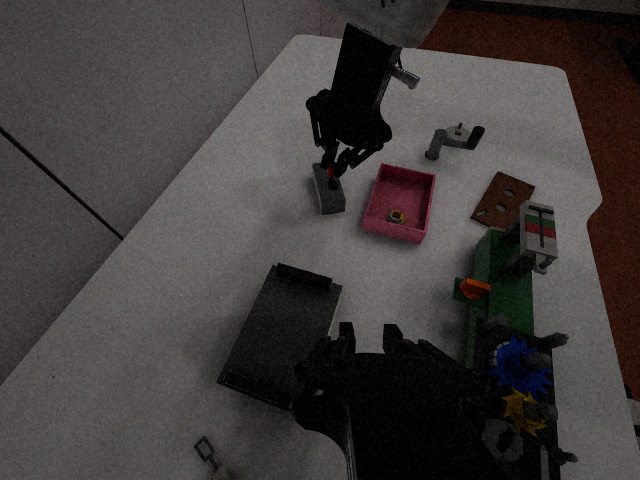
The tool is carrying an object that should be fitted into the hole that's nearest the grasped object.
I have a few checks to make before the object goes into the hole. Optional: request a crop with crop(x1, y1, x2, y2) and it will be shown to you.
crop(280, 120, 380, 220)
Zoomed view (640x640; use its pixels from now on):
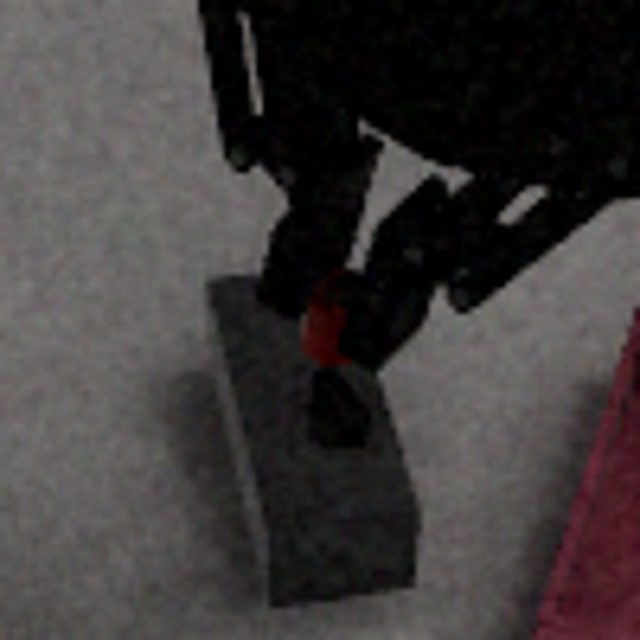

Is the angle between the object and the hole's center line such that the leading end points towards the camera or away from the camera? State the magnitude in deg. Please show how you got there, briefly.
Leading end at [327, 322]
10 mm back along its center line: [335, 287]
If it were straight, that would be at [328, 282]
The difference has a component of 3.9 px towards the camera
At about 3.68 px/mm, that's 3.9 / 3.68 = 1.1 mm
Its tail end leans asin(1.1 / 10) = 6° that way, so its leading end points away from the camera
So: Away, 6 degrees

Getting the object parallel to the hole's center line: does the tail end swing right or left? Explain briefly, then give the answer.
Leading end at [327, 322]
10 mm back along its center line: [335, 287]
If it were straight, that would be at [328, 282]
The difference has a component of 7.7 px right
At about 5.32 px/mm, that's 7.7 / 5.32 = 1.4 mm
Its tail end leans asin(1.4 / 10) = 8° that way, so its leading end points left
So: Left

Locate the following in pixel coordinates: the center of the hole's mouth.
[335, 407]

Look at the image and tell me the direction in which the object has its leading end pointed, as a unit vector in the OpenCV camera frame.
[-0.13, 0.44, 0.89]

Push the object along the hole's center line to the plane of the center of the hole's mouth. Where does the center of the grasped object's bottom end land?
[324, 416]
